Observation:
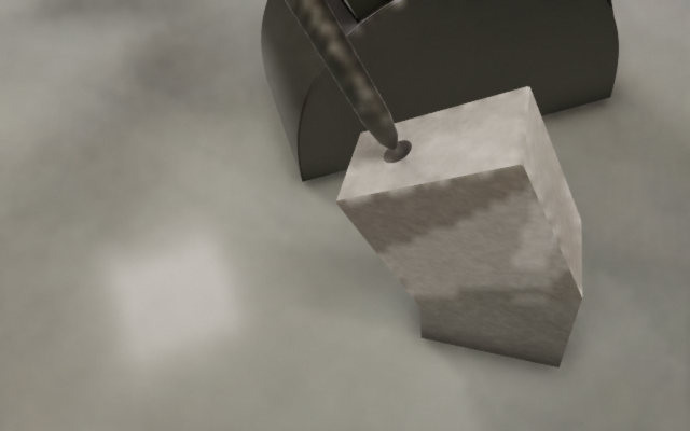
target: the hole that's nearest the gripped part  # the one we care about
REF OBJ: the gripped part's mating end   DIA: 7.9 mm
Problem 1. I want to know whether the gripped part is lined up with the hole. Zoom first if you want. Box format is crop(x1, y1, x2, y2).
crop(310, 50, 470, 210)
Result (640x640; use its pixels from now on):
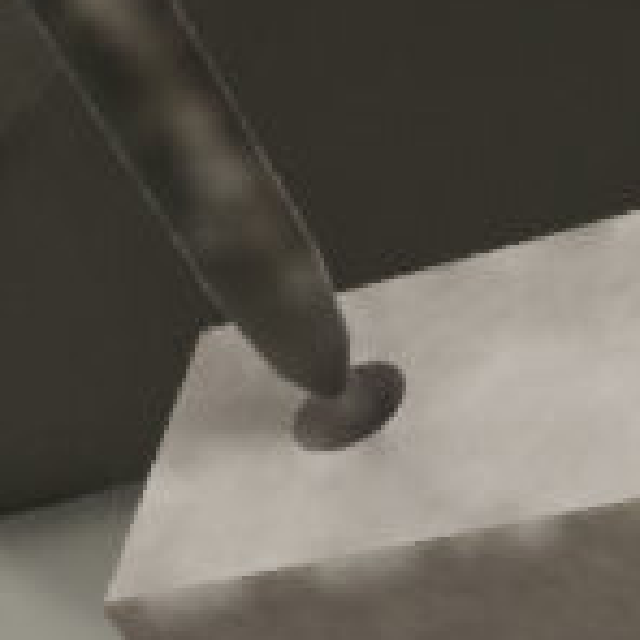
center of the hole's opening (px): (348, 406)
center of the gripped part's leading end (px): (337, 393)
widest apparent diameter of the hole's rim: 126 px
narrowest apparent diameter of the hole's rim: 70 px
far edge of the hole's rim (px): (329, 377)
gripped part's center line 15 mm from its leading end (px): (234, 223)
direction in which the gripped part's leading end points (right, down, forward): [0.50, 0.67, 0.55]
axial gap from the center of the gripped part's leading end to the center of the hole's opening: 1.4 mm
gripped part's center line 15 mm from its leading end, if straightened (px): (233, 231)
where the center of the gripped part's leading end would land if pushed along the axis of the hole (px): (346, 407)
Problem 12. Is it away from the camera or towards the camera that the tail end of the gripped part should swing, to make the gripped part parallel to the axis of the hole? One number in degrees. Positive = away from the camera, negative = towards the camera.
-3
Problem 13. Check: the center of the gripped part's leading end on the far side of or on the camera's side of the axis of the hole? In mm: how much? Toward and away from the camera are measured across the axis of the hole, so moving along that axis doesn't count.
0.1 mm to the far side
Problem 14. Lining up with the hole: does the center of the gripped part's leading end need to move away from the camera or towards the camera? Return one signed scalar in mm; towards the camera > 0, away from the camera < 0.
0.1
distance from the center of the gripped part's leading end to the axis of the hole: 0.2 mm
